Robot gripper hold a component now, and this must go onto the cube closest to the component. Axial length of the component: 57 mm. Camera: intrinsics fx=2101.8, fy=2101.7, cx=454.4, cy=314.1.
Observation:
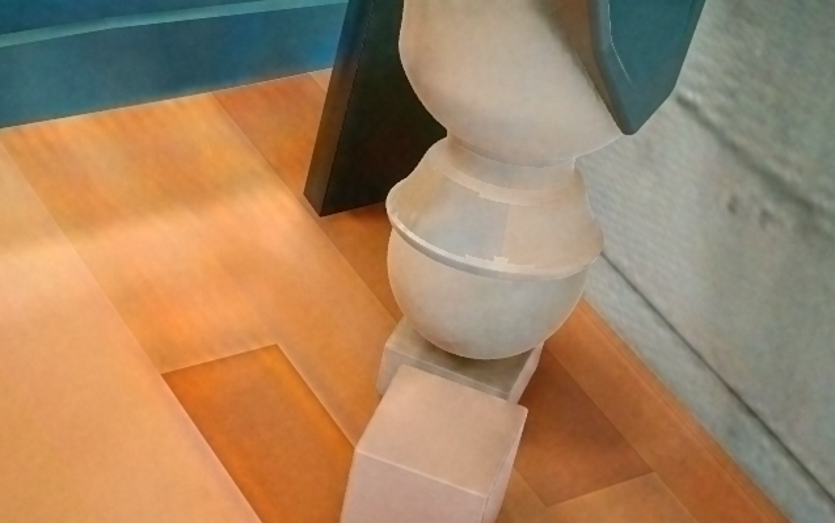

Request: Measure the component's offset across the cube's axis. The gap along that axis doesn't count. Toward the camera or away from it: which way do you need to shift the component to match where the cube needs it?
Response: Toward
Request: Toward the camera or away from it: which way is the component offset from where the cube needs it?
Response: Away
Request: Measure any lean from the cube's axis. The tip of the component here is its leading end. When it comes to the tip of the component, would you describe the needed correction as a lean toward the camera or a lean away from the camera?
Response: Away
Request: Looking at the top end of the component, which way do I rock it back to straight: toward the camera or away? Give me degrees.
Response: Toward the camera, 11.0°
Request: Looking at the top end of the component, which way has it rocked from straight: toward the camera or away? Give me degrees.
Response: Away from the camera, 11.0°
